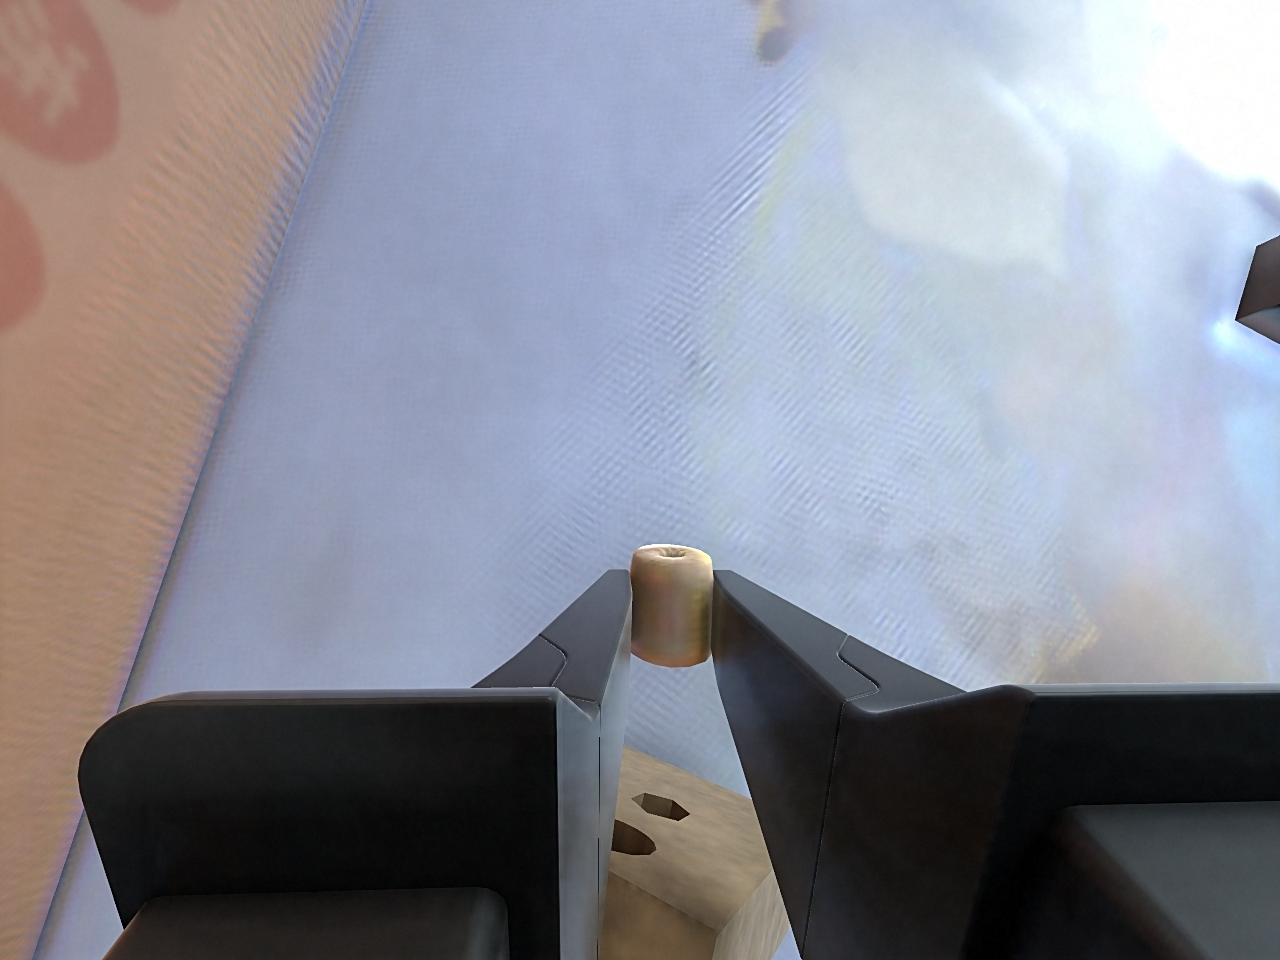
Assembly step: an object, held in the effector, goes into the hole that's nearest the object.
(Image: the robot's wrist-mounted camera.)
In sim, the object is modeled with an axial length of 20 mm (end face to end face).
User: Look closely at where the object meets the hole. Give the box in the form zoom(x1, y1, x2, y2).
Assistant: zoom(460, 470, 910, 920)
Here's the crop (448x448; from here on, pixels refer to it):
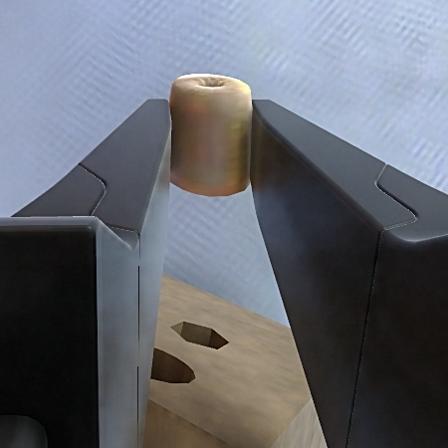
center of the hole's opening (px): (148, 360)
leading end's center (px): (206, 179)
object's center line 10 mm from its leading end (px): (208, 131)
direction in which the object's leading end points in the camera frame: [-0.03, 0.97, 0.26]
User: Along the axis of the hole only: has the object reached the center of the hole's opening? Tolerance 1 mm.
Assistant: no
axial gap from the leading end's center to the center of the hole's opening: 33.1 mm
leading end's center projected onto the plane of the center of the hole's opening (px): (162, 363)
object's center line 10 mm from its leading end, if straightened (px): (219, 127)
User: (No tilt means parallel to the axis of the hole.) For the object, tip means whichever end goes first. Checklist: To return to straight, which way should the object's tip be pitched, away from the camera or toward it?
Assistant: The tip should be pitched 26° toward the camera.
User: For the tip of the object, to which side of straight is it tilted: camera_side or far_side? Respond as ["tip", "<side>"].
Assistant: ["tip", "far_side"]
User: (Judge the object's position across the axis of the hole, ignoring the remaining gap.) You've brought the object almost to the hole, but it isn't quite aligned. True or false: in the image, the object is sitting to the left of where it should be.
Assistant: False
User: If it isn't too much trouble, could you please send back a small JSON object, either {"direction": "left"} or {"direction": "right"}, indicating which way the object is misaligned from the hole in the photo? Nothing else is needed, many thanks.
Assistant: {"direction": "right"}
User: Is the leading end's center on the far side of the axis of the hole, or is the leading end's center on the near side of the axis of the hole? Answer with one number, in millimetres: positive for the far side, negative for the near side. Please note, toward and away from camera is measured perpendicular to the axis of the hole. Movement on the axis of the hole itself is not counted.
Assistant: 0.6
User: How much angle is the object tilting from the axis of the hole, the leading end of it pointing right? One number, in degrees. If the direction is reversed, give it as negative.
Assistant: 10
